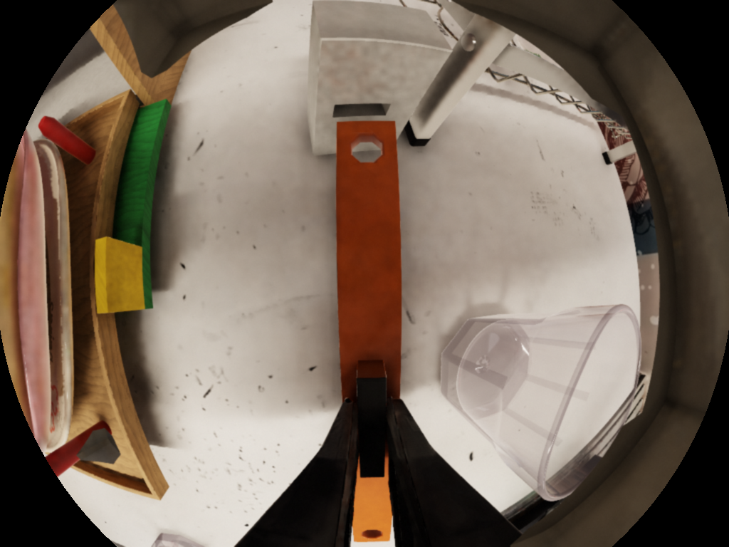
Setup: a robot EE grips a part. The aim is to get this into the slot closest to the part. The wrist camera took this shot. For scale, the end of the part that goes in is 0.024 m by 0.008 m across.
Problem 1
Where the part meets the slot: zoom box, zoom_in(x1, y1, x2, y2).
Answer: zoom_in(230, 30, 520, 320)
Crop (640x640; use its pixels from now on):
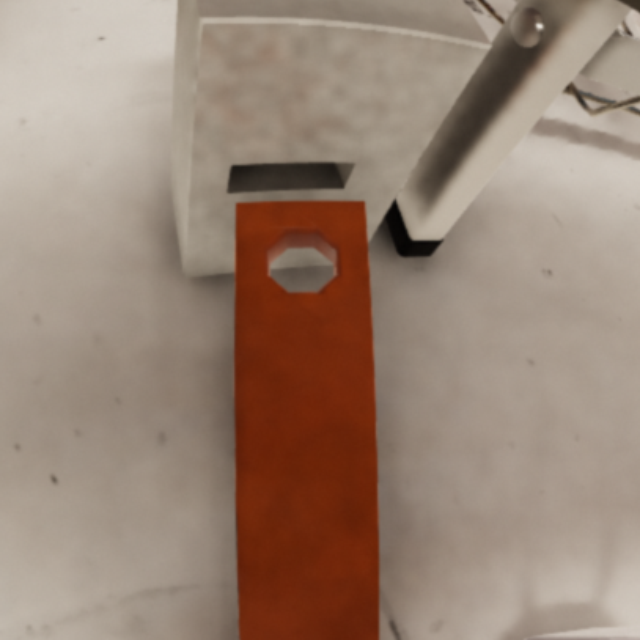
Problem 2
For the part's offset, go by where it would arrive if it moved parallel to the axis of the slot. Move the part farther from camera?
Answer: Yes
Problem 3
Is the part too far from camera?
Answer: No
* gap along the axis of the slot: 1.0 cm
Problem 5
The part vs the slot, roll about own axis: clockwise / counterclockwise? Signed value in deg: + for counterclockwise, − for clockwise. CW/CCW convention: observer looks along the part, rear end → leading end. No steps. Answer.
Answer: 12
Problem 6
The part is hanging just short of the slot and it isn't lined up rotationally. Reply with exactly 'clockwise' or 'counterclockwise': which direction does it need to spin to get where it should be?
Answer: clockwise
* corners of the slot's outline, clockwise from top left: [230, 165], [355, 162], [343, 189], [226, 193]
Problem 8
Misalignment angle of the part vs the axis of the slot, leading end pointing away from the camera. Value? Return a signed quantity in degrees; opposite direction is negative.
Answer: -3
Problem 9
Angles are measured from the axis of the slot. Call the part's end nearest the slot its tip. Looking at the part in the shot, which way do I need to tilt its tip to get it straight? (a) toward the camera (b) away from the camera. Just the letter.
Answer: b
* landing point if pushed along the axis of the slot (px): [290, 171]
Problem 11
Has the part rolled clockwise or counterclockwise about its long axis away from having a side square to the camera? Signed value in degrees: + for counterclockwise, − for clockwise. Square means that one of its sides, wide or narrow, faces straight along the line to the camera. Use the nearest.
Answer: -1
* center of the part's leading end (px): [300, 210]
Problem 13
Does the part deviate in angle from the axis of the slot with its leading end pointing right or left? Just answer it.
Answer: right
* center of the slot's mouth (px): [290, 176]
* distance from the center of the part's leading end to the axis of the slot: 0.2 cm
